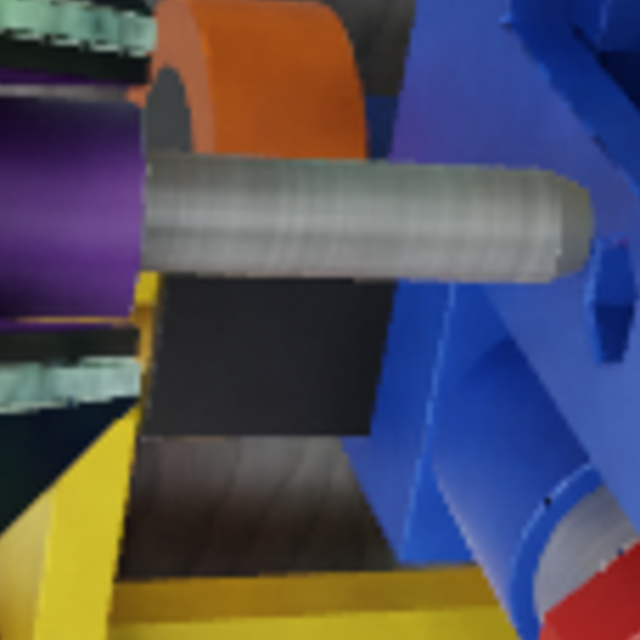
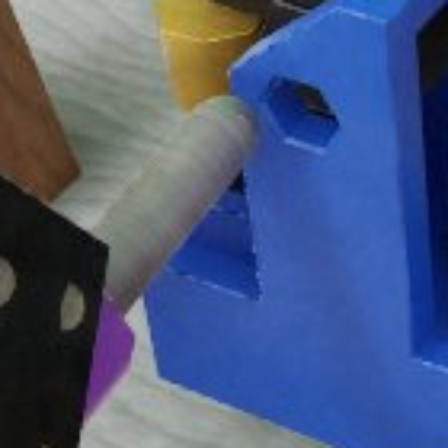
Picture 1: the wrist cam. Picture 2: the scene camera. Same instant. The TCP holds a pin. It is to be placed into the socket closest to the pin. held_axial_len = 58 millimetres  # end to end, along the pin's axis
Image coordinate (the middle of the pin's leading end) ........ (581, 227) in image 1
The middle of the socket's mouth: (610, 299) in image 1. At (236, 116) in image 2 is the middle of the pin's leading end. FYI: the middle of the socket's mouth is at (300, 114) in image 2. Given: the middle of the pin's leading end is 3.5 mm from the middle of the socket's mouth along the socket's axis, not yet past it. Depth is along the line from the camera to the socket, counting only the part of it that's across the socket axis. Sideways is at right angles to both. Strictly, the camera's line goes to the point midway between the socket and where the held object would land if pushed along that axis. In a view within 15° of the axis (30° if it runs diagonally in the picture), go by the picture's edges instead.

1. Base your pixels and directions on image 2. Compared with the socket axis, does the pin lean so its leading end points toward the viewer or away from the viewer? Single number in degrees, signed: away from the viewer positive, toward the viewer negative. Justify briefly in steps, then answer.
Leading end at (236, 116)
20 mm back along its center line: (132, 242)
If it were straight, that would be at (124, 231)
The difference has a component of 3.3 px away from the viewer
At about 5.47 px/mm, that's 3.3 / 5.47 = 0.6 mm
Its rear end leans asin(0.6 / 20) = 2° that way, so its leading end points toward the viewer
Final answer: -2
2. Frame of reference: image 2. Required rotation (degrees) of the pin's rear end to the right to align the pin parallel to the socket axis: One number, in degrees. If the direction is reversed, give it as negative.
-4
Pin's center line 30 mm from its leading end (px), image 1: (133, 211)
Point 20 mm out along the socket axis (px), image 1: (333, 292)
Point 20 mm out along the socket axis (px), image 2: (193, 229)
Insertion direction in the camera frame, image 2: [0.46, -0.55, 0.69]
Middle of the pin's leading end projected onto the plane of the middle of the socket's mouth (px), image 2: (254, 97)
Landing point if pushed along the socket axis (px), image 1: (628, 229)
